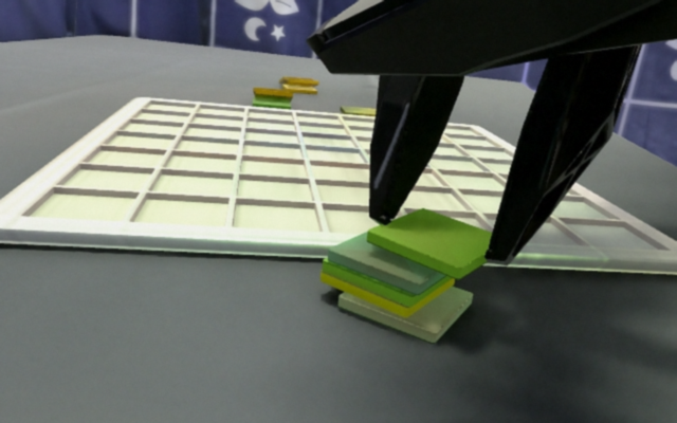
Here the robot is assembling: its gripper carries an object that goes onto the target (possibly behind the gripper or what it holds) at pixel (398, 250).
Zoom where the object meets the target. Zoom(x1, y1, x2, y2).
zoom(230, 43, 610, 423)
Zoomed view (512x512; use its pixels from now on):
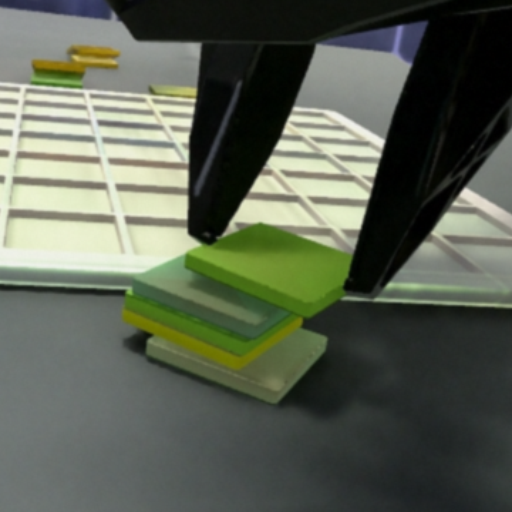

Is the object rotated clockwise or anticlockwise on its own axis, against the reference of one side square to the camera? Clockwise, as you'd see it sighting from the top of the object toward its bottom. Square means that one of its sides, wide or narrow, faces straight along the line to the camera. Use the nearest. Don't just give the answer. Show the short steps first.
Across its bottom, its midline runs from [222, 250] to [343, 298]
Square to the camera, that would run from [210, 260] to [350, 286]
So it's rolled about 27° clockwise
Final answer: clockwise

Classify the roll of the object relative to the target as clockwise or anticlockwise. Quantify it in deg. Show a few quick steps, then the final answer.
Across its bottom, its midline runs from [222, 250] to [343, 298]
Matched to the target, that would run from [219, 251] to [345, 296]
So it's rolled about 4° clockwise
Final answer: 4 deg clockwise

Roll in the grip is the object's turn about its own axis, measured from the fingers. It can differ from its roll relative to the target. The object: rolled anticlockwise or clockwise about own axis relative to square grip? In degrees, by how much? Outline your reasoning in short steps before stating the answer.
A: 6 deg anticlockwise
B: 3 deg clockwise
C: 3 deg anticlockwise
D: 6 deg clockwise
Across its bottom, its midline runs from [222, 250] to [343, 298]
Square in the fingers, that would run from [218, 252] to [346, 295]
So it's rolled about 6° clockwise
Final answer: D

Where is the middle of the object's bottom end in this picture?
[279, 273]

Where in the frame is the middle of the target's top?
[227, 279]

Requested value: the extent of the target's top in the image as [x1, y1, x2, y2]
[130, 244, 320, 325]

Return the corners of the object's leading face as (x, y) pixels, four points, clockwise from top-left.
[182, 267], [257, 235], [374, 278], [307, 320]

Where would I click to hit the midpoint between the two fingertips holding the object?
[273, 272]

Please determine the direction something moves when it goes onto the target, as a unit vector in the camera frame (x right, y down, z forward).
[-0.10, 0.94, 0.33]

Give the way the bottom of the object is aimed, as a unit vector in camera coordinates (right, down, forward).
[-0.10, 0.93, 0.36]

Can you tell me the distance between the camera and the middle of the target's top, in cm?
15.2 cm

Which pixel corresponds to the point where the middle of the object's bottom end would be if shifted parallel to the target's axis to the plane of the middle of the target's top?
[277, 287]
